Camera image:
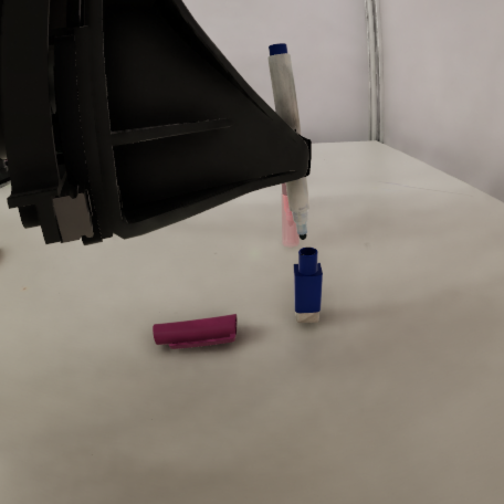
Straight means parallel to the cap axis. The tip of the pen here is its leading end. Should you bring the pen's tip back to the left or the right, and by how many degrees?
The left, 6°

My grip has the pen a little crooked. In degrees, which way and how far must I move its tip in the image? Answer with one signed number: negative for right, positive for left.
6°

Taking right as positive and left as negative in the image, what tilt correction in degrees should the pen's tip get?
-6°

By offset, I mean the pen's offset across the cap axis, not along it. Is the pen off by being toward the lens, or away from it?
Away from the lens, 2.3 mm.

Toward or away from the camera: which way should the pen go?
Toward the camera

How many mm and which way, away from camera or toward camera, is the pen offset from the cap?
2.3 mm away from the camera.

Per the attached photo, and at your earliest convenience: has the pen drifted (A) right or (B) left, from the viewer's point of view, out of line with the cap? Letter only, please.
B

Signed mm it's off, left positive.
2.2 mm
